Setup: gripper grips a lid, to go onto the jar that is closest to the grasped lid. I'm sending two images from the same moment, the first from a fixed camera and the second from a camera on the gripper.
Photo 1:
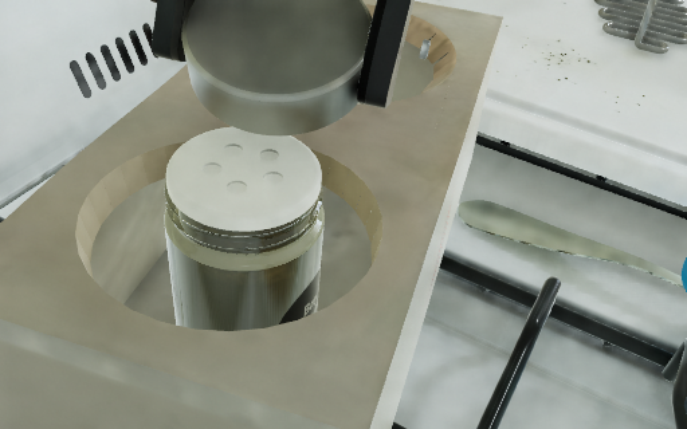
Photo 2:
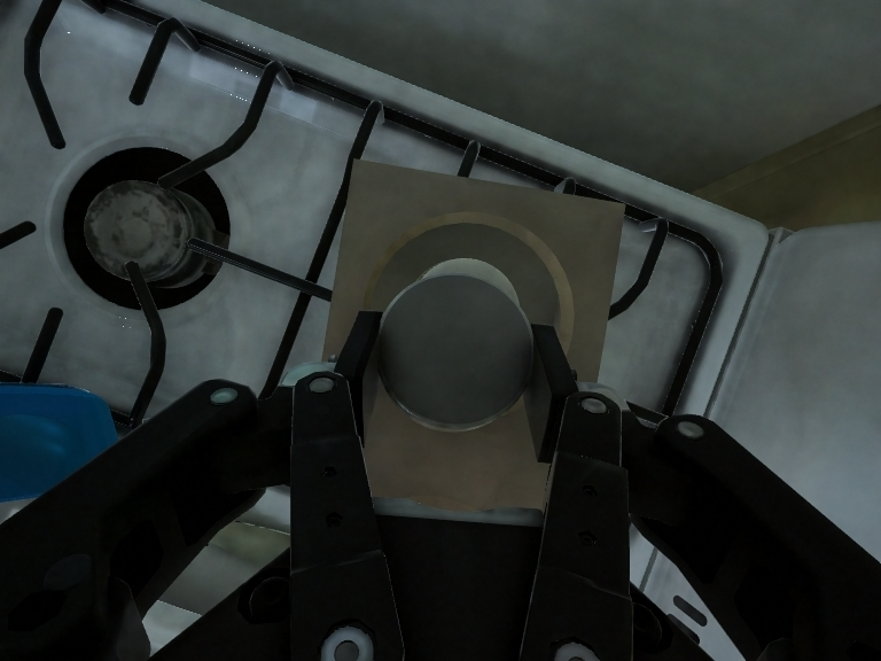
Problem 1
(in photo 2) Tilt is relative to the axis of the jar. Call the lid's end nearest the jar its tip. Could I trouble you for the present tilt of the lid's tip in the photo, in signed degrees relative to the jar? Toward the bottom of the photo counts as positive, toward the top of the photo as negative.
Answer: +16.7°

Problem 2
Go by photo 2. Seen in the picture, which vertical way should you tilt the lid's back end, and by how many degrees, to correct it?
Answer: Down, 16.7°

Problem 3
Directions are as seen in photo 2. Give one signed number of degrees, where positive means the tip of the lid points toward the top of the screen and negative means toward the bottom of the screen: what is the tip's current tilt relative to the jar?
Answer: -16.7

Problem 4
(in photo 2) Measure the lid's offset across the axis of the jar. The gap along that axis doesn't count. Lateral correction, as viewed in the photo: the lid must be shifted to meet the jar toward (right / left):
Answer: Right

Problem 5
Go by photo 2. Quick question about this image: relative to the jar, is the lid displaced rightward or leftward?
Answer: It's displaced leftward.

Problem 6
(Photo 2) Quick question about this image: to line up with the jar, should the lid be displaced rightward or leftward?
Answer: It should be displaced rightward.

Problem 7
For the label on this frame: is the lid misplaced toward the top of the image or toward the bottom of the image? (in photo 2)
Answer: Bottom

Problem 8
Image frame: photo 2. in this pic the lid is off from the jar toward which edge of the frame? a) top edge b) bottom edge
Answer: b

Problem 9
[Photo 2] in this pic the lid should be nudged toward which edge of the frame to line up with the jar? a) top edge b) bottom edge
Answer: a
